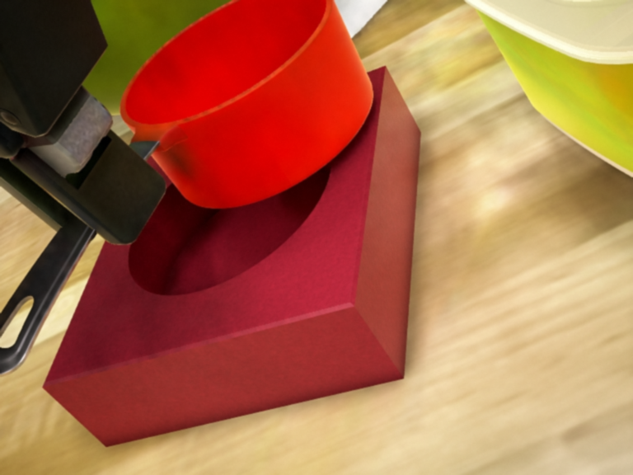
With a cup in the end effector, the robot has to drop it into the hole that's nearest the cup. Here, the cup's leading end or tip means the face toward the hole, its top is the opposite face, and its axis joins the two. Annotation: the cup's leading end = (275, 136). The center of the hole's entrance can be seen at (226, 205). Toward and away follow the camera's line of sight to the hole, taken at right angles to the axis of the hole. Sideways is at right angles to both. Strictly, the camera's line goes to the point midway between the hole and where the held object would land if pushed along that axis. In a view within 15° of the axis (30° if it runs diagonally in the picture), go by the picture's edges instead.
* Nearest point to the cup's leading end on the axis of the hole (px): (222, 200)
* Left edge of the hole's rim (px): (129, 272)
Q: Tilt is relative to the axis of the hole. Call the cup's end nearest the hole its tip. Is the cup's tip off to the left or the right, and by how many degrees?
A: The left, 2°
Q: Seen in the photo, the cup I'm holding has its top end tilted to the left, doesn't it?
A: No
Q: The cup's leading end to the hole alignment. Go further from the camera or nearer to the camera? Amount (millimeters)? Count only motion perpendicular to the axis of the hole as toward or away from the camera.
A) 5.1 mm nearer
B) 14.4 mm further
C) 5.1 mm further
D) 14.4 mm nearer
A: D
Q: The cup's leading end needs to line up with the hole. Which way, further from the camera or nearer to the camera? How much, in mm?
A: Nearer, 14.4 mm
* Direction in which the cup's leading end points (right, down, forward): [0.44, 0.71, 0.55]
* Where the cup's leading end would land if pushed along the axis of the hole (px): (279, 142)
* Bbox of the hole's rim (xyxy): [128, 127, 330, 295]
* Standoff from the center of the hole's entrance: 2.5 mm
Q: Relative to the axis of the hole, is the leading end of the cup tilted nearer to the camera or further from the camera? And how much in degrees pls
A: Nearer, 1°
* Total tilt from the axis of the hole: 2°
